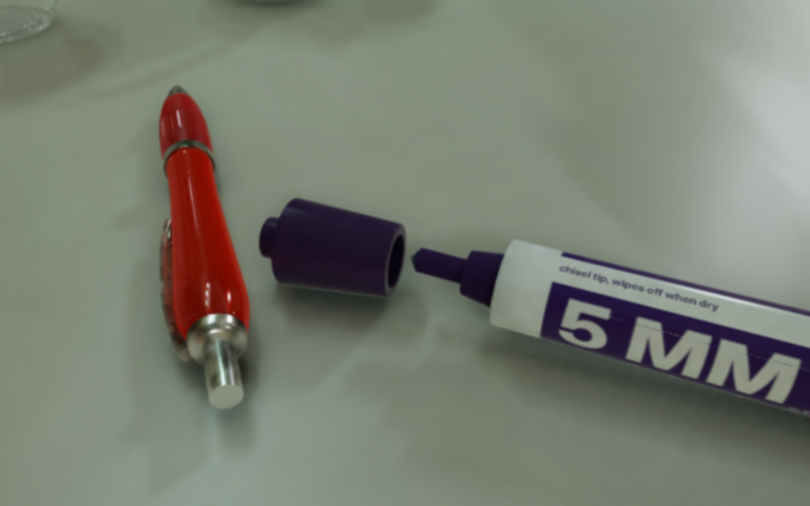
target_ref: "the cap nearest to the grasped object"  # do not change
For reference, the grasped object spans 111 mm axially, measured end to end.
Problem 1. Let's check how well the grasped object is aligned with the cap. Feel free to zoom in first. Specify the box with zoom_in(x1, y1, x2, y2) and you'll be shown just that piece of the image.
zoom_in(360, 160, 570, 370)
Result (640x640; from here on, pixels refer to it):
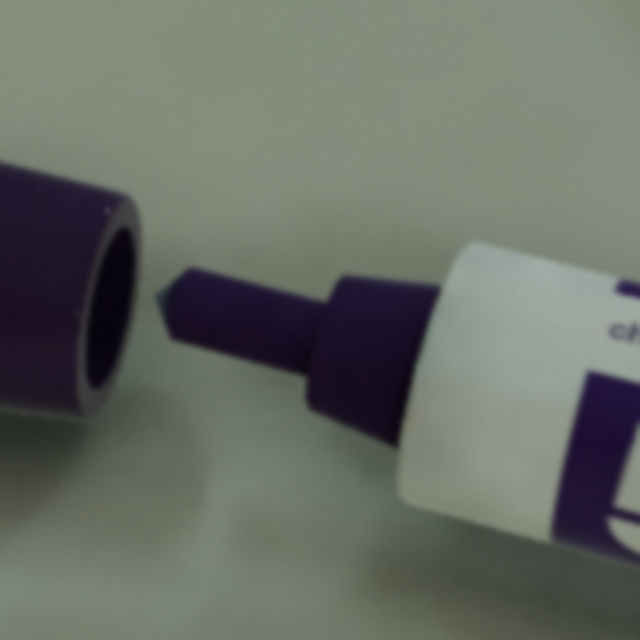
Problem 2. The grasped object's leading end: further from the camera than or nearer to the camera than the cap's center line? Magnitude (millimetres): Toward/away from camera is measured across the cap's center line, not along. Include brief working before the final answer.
Leading end at [154, 296], cap at [110, 308]
Gap along the axis ≈ 3.6 mm
Pushed straight in, it lands at [101, 286]
Its miss has a component of 12.8 px nearer to the camera
Scale that way ≈ 3.61 px/mm
Offset = 12.8 / 3.61 = 3.5 mm
=> nearer, 3.5 mm
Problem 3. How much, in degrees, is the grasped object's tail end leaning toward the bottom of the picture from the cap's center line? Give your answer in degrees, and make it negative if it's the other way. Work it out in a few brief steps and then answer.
Leading end at [154, 296]
20 mm back along its center line: [450, 374]
If it were straight, that would be at [457, 352]
The difference has a component of 23.0 px toward the bottom of the picture
At about 15.86 px/mm, that's 23.0 / 15.86 = 1.5 mm
Its tail end leans asin(1.5 / 20) = 4° that way, so its leading end points toward the top of the picture
=> 4
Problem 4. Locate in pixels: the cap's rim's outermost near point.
[90, 304]
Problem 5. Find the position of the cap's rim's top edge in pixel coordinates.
[126, 226]
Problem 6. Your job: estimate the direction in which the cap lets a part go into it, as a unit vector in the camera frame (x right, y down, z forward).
[-0.96, -0.18, 0.23]
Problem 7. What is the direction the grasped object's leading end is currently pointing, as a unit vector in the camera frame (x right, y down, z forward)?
[-0.93, -0.25, 0.29]
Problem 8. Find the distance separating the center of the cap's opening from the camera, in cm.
14.5 cm
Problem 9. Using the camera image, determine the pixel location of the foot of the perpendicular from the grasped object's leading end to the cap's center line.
[161, 318]
